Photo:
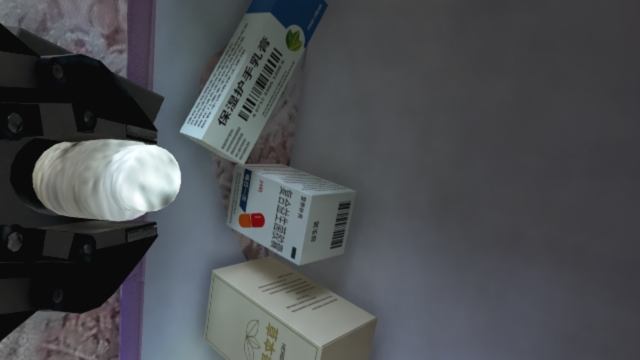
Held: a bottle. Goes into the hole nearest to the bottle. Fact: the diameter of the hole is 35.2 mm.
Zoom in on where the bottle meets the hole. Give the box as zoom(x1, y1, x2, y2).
zoom(0, 80, 230, 310)
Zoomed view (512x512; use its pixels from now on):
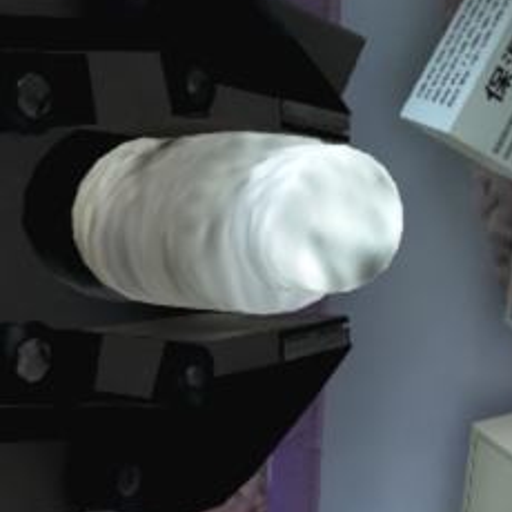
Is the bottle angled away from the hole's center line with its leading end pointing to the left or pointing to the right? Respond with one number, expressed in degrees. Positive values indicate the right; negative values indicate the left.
-14
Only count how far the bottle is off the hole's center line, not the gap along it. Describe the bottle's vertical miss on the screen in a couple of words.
Too far down
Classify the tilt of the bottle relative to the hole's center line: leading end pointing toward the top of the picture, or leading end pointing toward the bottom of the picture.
Down
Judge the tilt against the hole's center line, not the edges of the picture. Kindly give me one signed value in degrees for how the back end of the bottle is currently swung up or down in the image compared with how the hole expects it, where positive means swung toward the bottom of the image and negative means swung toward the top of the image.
-12°
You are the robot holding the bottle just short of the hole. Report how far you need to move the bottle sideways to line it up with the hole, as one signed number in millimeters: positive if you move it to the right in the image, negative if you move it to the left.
-1 mm
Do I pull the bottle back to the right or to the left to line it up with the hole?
left
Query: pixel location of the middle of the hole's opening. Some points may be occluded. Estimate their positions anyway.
(142, 209)
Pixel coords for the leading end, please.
(160, 219)
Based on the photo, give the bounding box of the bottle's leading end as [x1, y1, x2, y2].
[68, 139, 239, 301]
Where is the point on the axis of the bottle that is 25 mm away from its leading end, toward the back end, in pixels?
(234, 219)
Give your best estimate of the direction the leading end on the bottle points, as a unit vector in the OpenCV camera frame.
[-0.82, 0.00, 0.57]
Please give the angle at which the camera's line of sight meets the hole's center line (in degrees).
20
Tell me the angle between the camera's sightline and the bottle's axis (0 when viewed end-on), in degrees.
25
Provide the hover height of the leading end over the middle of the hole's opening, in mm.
6
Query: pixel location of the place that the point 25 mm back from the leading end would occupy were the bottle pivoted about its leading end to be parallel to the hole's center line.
(204, 260)
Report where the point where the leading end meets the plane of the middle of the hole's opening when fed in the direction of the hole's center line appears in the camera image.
(151, 212)
